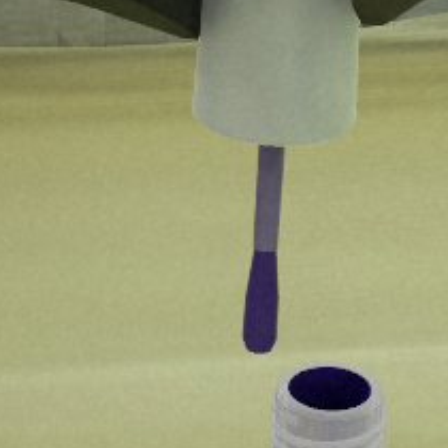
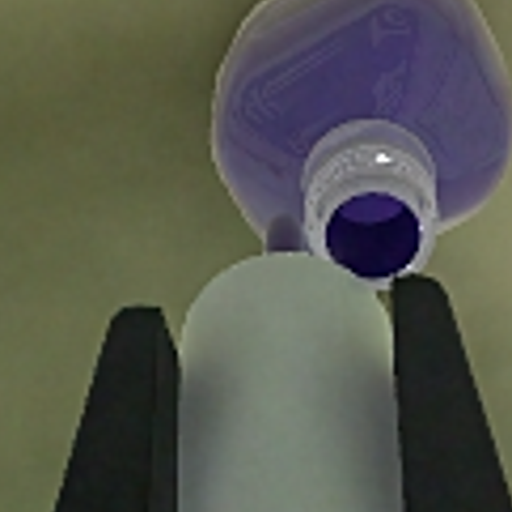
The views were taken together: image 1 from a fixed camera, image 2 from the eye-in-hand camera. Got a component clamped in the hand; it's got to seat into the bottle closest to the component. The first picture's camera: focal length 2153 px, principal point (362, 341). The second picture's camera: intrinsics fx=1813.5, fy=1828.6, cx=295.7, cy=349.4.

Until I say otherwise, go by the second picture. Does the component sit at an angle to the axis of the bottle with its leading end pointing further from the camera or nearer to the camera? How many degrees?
5° further
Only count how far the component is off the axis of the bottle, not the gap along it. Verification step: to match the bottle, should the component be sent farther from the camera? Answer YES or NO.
YES
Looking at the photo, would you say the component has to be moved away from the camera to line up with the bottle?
Yes
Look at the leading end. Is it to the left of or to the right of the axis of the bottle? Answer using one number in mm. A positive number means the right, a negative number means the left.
-8.4
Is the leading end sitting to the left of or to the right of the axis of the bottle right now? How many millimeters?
8.4 mm left
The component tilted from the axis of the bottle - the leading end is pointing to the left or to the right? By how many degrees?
1° left
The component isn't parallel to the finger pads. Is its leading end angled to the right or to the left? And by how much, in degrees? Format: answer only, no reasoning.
2° left
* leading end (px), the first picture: (258, 348)
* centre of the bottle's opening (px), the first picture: (329, 387)
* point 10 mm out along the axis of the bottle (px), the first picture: (333, 310)
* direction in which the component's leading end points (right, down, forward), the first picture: [-0.08, 0.89, 0.45]
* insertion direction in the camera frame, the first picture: [-0.05, 0.85, 0.52]
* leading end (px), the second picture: (284, 228)
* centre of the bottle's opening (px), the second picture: (373, 237)
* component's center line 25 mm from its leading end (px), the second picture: (286, 337)
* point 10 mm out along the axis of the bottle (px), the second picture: (377, 285)
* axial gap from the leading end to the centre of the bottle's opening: 2.6 mm
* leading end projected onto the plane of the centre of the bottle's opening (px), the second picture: (284, 217)
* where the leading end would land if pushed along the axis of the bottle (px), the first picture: (258, 368)
